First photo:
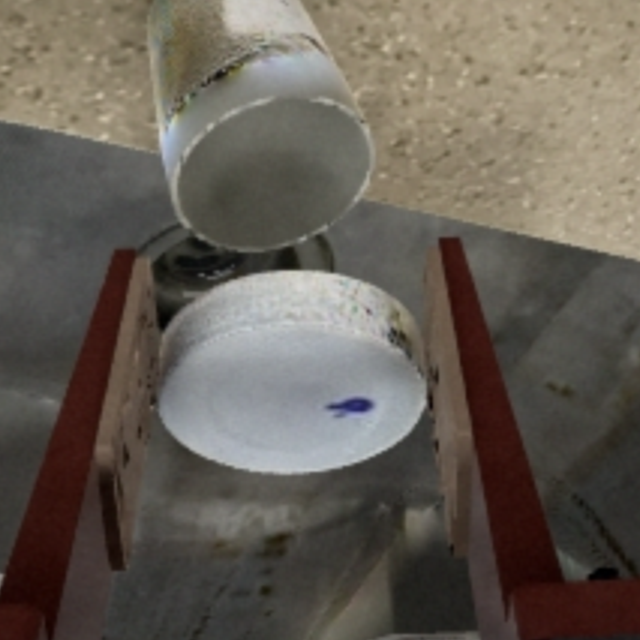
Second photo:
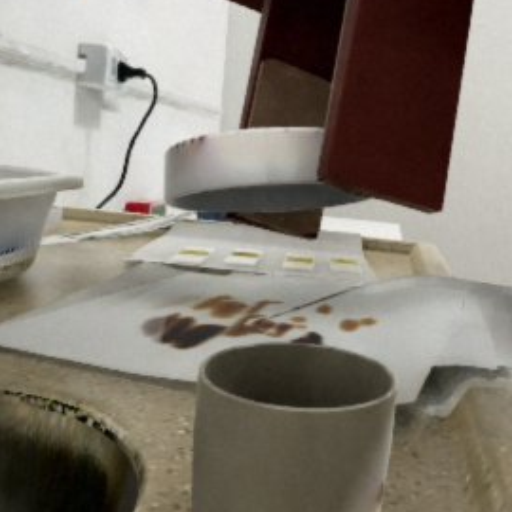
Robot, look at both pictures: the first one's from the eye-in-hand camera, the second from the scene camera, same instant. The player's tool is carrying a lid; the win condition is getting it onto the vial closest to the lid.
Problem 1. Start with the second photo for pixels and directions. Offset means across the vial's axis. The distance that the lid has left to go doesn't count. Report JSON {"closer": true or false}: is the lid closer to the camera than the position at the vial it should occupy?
{"closer": false}

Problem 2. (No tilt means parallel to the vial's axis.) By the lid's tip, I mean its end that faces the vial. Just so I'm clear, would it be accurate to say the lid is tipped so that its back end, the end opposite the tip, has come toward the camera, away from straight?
No

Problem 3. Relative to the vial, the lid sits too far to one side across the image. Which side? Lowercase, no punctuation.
left

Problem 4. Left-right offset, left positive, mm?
7.9 mm

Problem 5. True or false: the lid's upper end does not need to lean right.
false
